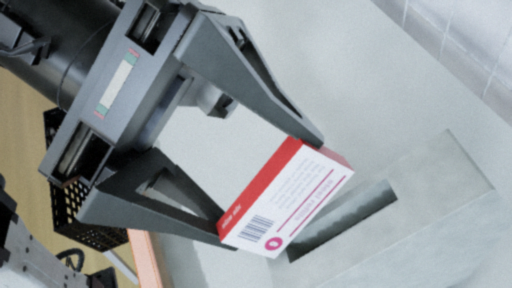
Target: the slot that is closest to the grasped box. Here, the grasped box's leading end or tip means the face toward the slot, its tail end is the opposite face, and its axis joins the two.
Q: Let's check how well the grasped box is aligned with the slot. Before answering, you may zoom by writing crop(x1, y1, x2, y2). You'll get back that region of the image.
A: crop(200, 38, 450, 288)
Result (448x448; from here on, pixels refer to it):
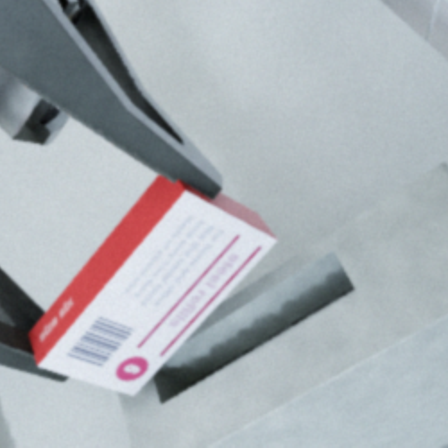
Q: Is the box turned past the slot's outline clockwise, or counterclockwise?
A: counterclockwise
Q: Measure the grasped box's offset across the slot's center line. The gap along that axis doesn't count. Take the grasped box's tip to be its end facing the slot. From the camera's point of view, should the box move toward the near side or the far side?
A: Toward the near side.
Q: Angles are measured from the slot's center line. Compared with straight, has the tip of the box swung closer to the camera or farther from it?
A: closer
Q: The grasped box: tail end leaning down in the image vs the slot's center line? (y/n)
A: Yes
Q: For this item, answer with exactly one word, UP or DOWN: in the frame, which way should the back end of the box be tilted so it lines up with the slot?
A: UP
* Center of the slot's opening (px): [244, 330]
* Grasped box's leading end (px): [194, 307]
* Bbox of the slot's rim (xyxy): [149, 249, 355, 405]
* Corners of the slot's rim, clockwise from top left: [149, 364], [333, 249], [355, 289], [161, 405]
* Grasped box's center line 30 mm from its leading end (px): [118, 275]
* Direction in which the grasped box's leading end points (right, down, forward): [0.76, 0.37, 0.53]
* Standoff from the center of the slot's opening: 7 mm
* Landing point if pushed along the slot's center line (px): [208, 315]
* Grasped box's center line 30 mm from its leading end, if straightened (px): [131, 269]
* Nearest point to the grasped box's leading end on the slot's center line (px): [230, 321]
